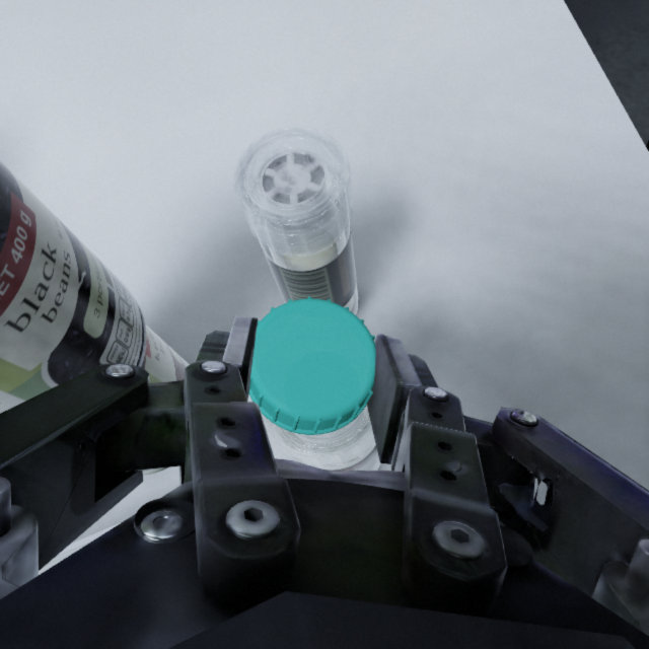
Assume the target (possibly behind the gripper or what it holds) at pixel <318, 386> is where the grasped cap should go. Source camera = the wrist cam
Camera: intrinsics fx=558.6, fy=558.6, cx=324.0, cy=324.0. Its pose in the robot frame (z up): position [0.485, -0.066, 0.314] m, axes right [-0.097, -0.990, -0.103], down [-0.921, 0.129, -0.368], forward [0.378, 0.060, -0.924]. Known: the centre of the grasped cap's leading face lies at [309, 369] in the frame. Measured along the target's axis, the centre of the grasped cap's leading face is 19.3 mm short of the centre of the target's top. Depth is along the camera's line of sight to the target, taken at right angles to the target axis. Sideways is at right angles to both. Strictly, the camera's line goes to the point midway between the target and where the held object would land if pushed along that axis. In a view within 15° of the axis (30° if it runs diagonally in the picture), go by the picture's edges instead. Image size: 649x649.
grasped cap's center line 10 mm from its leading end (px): [313, 356]
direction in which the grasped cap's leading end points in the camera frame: [-0.14, 0.44, 0.89]
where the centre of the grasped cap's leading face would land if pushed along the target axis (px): [317, 386]
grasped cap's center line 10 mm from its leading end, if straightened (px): [305, 359]
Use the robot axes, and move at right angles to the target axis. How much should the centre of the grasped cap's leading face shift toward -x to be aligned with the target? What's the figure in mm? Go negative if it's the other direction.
0.3
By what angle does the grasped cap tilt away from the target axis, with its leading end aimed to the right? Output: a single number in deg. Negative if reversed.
-14.3
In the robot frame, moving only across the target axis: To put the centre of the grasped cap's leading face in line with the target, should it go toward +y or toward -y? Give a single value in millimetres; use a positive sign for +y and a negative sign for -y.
-0.5
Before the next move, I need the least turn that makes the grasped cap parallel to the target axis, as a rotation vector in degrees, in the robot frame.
[-14, -3, 0]
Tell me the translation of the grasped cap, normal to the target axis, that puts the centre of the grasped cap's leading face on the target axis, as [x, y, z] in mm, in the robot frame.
[-0.3, -0.5, 0.0]
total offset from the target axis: 0.5 mm
